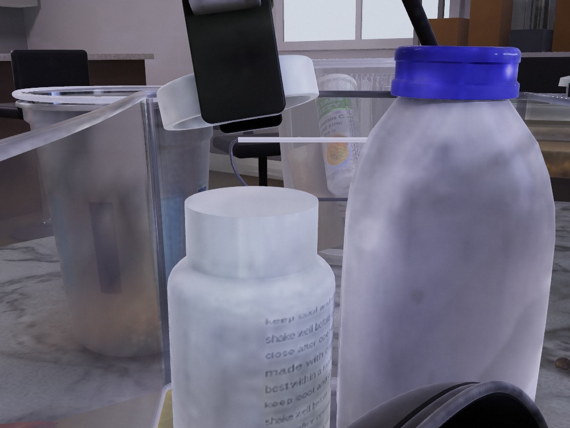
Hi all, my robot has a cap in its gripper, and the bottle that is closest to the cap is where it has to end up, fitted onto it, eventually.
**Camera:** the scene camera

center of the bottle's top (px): (251, 199)
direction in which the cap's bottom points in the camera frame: [0.21, 0.97, 0.08]
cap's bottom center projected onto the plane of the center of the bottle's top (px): (244, 198)
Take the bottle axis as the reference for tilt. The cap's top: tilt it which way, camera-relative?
Toward the camera.
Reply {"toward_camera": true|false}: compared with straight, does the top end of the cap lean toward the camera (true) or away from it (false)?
{"toward_camera": false}
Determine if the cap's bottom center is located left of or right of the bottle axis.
left
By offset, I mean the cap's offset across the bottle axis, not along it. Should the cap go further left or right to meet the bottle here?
right
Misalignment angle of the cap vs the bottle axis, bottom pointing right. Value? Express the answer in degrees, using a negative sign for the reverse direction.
11
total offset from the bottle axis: 3 mm
